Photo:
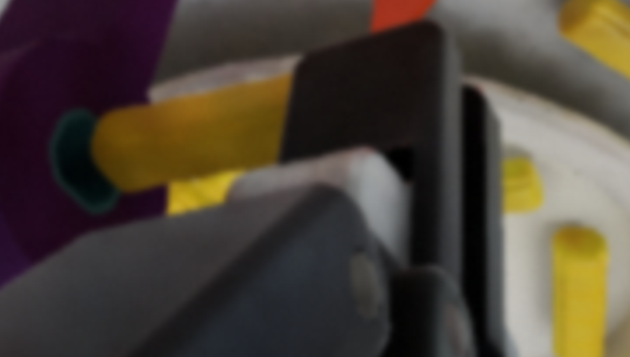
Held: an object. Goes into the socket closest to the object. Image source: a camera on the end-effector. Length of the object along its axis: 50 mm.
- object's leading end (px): [110, 153]
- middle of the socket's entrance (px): [88, 160]
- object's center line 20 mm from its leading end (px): [217, 131]
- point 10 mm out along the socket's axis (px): [138, 147]
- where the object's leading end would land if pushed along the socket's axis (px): [103, 155]
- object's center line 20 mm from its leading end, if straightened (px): [213, 125]
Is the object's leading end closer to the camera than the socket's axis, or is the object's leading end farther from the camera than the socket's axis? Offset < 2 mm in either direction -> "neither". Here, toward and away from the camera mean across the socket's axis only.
farther
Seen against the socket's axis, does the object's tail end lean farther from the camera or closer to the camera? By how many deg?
2 deg farther
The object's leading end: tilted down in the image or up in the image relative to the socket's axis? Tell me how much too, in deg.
3 deg up
